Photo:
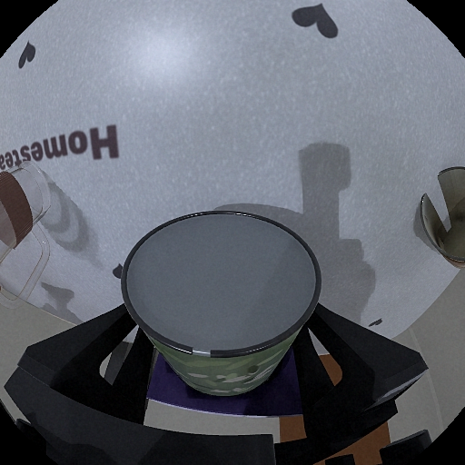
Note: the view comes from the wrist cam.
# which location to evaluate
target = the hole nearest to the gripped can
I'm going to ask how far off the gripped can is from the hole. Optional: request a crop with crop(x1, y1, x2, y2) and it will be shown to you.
crop(60, 195, 330, 465)
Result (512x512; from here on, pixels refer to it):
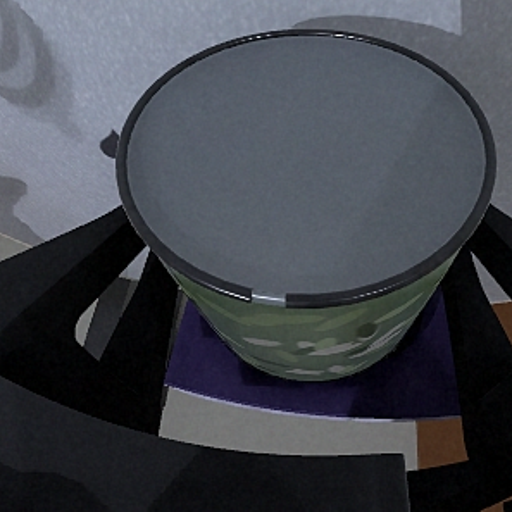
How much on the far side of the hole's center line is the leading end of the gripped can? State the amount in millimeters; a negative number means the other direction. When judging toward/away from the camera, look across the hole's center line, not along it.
-6.3
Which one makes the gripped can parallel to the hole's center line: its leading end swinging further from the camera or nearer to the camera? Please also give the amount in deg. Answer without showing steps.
further, 1°
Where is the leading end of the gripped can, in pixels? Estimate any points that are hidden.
(310, 283)
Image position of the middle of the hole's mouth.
(339, 272)
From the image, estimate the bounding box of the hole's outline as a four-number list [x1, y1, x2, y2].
[236, 193, 441, 369]
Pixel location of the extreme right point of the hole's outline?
(440, 269)
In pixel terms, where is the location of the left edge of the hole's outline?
(237, 266)
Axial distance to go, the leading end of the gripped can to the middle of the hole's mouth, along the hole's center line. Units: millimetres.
4.2 mm
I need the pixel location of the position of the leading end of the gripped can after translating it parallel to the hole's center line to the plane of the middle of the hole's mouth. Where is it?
(311, 287)
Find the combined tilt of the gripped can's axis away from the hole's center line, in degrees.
1°
